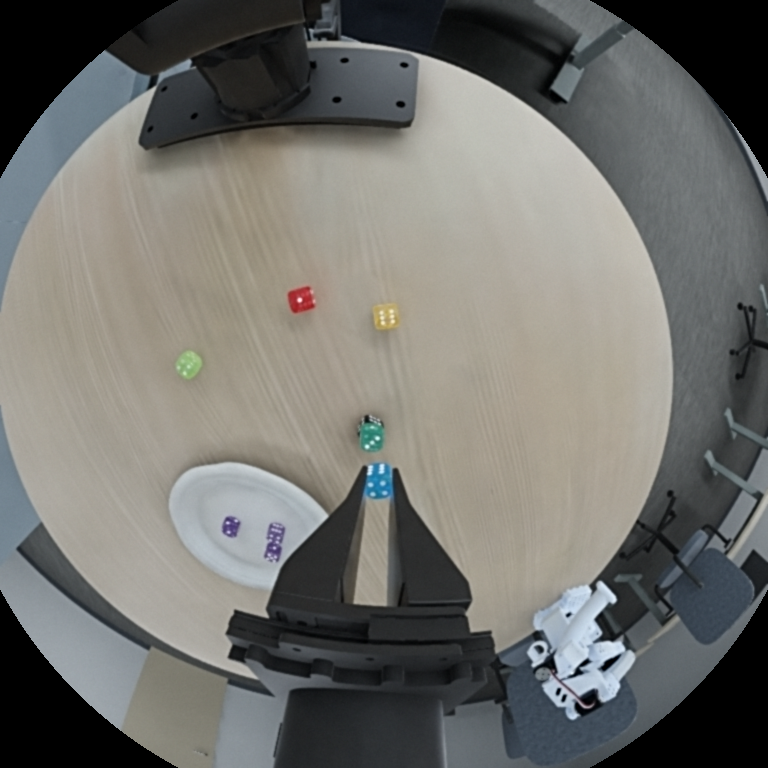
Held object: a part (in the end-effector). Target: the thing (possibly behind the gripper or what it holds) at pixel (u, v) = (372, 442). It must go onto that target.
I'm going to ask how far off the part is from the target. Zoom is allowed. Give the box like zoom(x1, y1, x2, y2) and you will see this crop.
zoom(320, 400, 420, 500)
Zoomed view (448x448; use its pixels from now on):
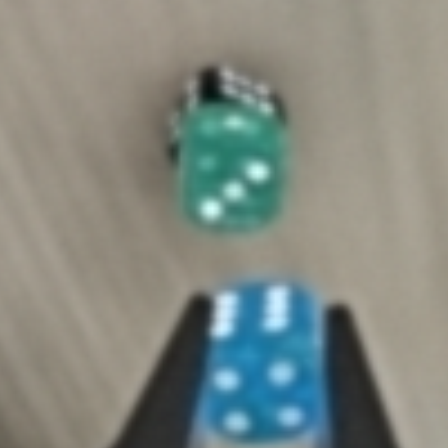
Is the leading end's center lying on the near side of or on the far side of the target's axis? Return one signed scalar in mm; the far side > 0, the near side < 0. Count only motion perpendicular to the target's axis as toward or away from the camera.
2.6
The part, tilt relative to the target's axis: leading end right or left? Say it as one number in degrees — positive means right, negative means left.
6
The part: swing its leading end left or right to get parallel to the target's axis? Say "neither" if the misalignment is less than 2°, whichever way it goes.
Left
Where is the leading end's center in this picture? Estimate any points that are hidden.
(264, 327)
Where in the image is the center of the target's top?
(234, 190)
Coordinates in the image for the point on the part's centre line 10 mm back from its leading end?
(260, 377)
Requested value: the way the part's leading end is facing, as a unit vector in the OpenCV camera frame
[0.03, -0.29, 0.96]
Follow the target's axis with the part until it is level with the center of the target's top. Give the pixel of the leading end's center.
(248, 206)
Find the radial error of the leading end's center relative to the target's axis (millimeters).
3.1 mm
